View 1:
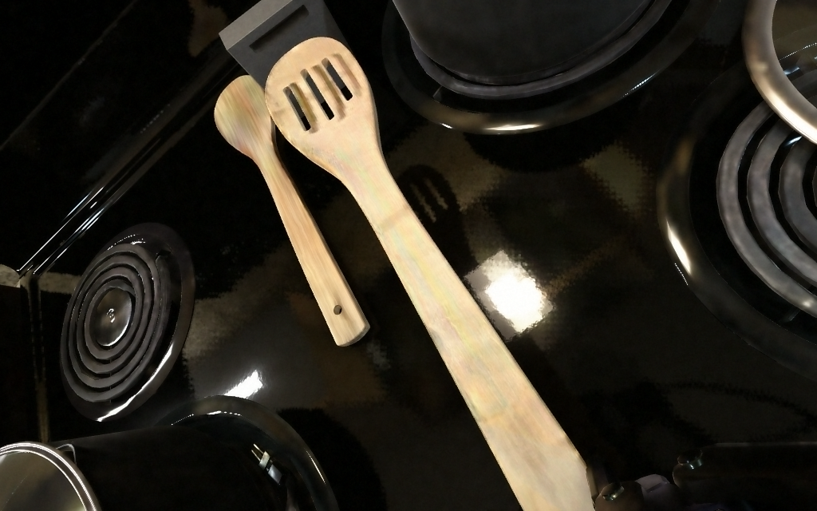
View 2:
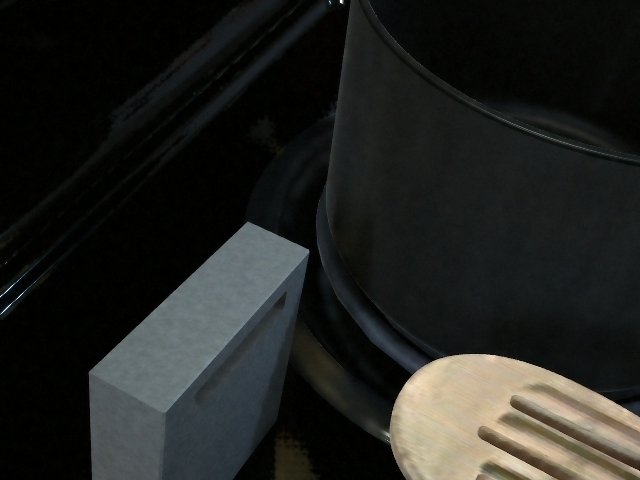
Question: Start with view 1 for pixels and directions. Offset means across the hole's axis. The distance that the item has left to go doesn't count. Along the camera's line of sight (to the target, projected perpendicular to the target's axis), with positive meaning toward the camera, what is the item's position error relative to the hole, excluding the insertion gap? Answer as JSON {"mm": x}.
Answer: {"mm": 11.3}
